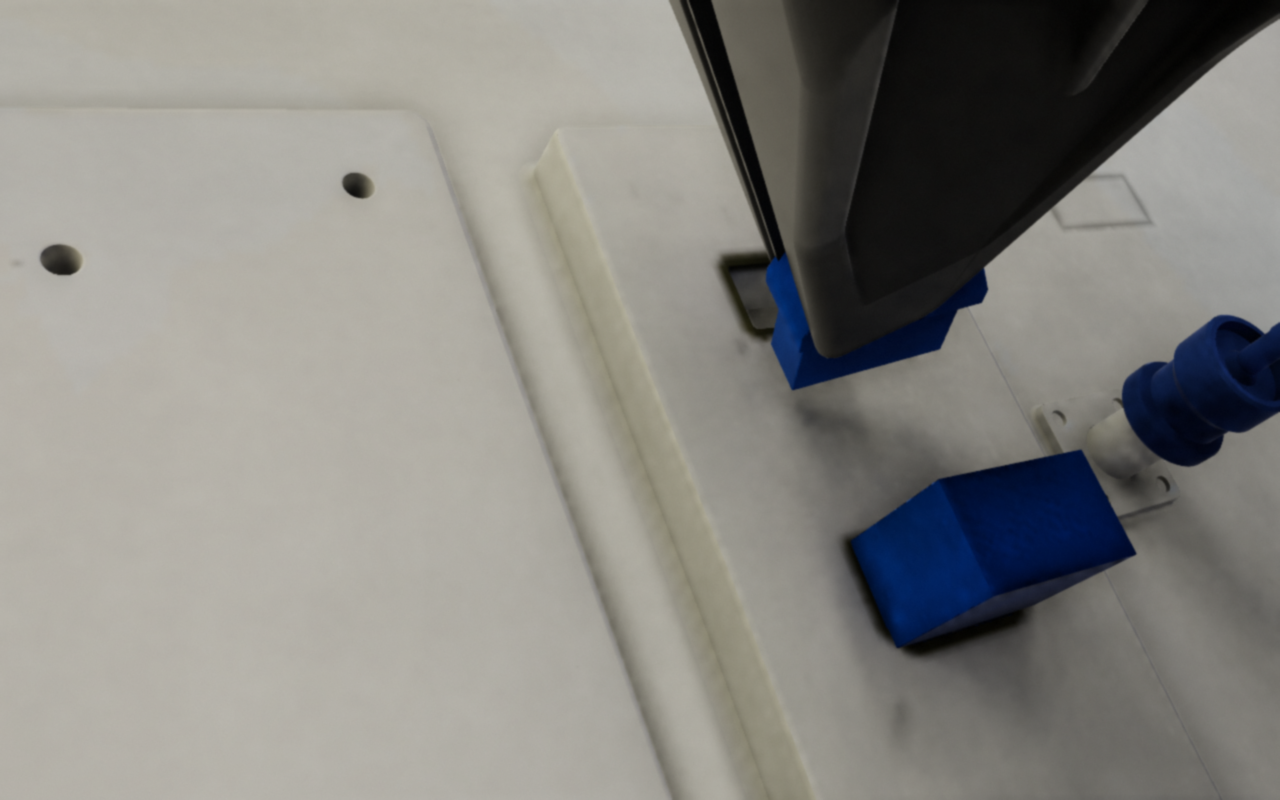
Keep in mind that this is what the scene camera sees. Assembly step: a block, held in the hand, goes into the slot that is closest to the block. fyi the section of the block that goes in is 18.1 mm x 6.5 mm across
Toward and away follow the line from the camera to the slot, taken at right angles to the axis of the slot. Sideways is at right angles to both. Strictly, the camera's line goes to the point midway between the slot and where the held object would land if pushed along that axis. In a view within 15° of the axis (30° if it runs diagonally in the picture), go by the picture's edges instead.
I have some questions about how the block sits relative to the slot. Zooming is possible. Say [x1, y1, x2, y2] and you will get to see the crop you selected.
[560, 160, 1040, 640]
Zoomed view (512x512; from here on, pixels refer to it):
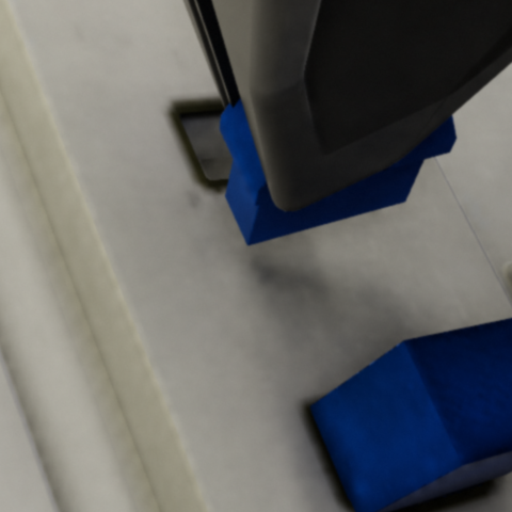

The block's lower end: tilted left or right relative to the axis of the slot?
Right

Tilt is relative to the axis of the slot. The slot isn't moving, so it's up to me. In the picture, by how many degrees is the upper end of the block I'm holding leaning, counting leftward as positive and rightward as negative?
17.1°

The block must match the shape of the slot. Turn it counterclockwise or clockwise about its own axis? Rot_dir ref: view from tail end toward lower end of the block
Counterclockwise

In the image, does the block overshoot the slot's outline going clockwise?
Yes.

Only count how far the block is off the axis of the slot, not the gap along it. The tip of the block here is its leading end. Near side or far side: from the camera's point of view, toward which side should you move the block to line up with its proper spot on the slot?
Far side

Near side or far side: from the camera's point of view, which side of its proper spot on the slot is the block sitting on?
Near side
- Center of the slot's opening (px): [265, 139]
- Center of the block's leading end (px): [315, 198]
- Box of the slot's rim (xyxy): [178, 101, 348, 180]
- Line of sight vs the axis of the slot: 48.0°
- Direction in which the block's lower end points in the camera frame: [-0.04, 0.53, 0.85]
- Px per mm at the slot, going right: 8.9
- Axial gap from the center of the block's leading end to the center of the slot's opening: 7.9 mm
